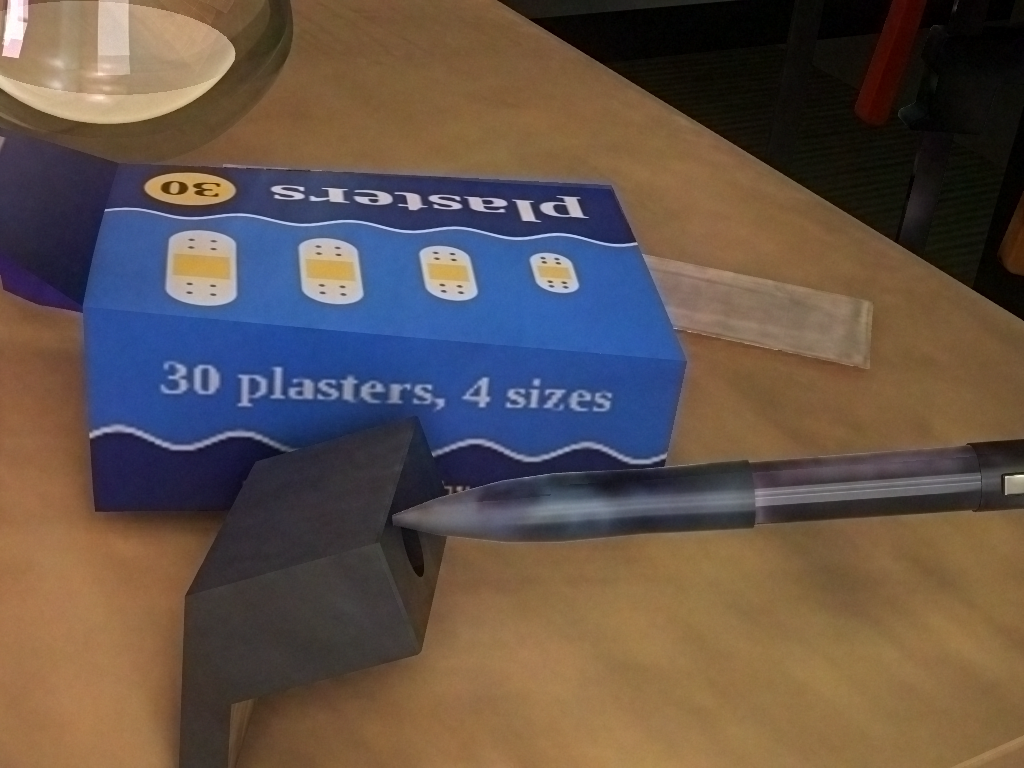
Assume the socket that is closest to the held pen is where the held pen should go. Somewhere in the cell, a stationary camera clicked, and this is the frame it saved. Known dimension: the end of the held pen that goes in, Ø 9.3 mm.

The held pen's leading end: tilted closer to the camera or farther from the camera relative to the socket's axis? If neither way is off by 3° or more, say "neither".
closer
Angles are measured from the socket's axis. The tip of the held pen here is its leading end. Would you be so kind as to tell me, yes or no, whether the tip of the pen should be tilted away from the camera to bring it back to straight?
Yes
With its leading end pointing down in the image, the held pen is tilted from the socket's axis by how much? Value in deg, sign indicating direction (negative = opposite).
-11
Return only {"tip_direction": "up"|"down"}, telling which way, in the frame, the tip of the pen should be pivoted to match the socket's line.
{"tip_direction": "down"}
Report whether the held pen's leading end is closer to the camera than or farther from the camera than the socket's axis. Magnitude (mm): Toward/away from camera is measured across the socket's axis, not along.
9.7 mm closer
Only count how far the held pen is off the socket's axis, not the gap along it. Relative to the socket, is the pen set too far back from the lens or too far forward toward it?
Too far forward toward the lens, 9.7 mm.
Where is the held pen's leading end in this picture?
(392, 519)
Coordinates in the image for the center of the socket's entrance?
(412, 544)
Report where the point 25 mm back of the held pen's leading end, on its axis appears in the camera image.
(569, 507)
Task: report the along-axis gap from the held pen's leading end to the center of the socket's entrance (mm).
0.5
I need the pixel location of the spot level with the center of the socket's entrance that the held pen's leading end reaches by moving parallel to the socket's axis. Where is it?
(389, 520)
